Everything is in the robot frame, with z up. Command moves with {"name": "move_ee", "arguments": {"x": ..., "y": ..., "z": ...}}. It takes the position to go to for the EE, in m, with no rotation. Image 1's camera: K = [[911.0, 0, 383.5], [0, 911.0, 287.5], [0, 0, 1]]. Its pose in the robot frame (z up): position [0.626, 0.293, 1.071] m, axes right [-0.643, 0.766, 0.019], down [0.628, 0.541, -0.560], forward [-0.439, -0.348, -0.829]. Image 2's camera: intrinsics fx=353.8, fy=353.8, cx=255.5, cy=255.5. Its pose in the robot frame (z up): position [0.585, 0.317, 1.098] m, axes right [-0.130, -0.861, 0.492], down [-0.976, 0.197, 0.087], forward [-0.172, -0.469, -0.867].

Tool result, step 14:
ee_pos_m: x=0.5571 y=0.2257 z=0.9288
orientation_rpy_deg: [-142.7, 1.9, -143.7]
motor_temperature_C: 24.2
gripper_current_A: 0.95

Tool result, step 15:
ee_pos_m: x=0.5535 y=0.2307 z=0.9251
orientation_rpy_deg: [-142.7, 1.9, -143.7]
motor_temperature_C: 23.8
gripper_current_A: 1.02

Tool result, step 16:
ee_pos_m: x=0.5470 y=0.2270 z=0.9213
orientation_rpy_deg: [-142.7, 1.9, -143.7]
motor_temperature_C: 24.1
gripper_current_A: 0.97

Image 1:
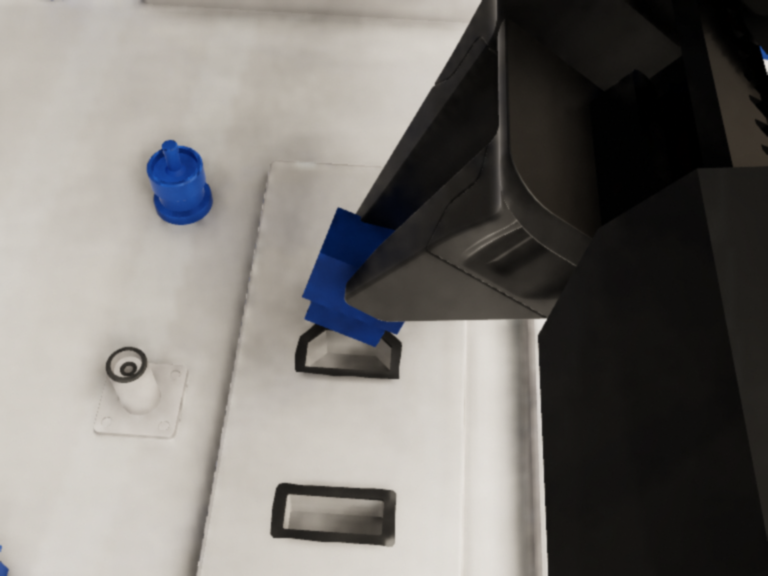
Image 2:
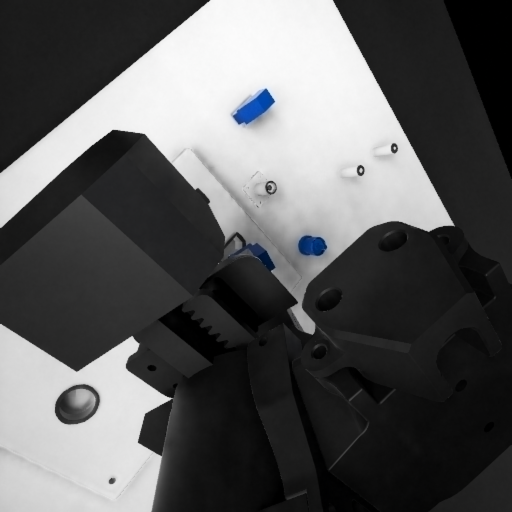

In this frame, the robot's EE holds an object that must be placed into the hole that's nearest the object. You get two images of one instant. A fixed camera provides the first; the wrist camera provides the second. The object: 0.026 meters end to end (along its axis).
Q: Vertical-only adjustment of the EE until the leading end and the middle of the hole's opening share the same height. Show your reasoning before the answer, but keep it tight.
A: Now at x=0.5470 y=0.2270 z=0.9213
Move by x=0.0000 y=0.0000 z=-0.0061
x: 0.5470 + 0.0000 = 0.5470
y: 0.2270 + 0.0000 = 0.2270
z: 0.9213 - 0.0061 = 0.9152
Final answer: {"name": "move_ee", "arguments": {"x": 0.5470, "y": 0.2270, "z": 0.9152}}
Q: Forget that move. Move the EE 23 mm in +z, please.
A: {"name": "move_ee", "arguments": {"x": 0.5470, "y": 0.2270, "z": 0.9443}}
